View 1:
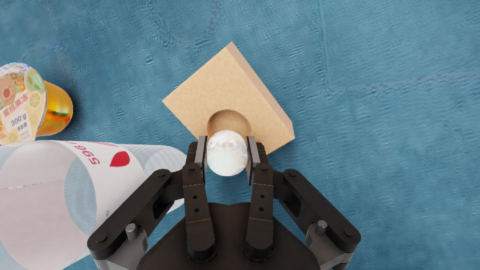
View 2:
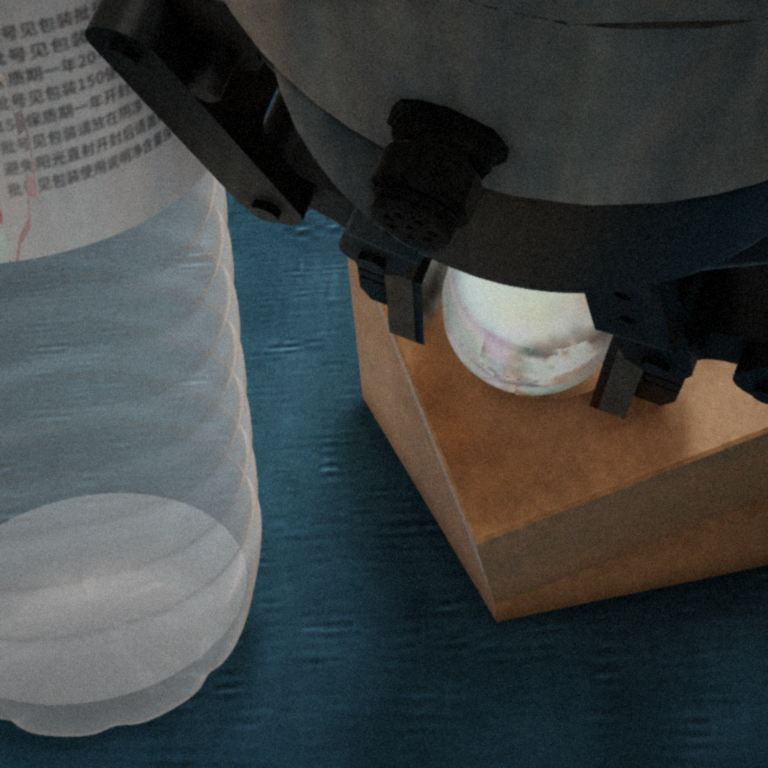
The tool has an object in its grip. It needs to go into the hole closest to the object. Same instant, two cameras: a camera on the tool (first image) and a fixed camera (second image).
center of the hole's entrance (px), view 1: (228,130)
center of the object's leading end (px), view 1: (226,147)
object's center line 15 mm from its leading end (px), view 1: (227,156)
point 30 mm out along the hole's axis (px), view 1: (222,148)
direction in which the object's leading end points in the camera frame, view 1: [-0.08, -0.43, 0.90]
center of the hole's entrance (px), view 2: (549,304)
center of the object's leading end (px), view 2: (529,314)
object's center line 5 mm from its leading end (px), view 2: (532,302)
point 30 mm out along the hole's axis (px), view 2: (536,229)
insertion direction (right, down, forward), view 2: [0.15, 0.40, 0.90]
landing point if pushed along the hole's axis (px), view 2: (535,347)
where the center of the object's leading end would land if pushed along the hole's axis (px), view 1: (229,139)
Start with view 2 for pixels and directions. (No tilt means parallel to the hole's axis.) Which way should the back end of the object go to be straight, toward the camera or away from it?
Away from the camera, by 3°.
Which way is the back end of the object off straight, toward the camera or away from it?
Toward the camera, by 3°.
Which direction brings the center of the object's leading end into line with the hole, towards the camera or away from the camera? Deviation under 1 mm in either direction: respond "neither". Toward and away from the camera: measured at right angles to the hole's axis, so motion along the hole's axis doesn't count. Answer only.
away
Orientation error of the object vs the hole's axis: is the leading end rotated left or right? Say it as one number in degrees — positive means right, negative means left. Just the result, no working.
-11
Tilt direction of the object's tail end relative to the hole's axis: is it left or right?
right
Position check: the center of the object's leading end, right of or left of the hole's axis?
left
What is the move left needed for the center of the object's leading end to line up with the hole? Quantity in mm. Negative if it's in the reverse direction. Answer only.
-4
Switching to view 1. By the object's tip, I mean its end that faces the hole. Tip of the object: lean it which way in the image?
Right
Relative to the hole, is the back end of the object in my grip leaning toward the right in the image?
Yes
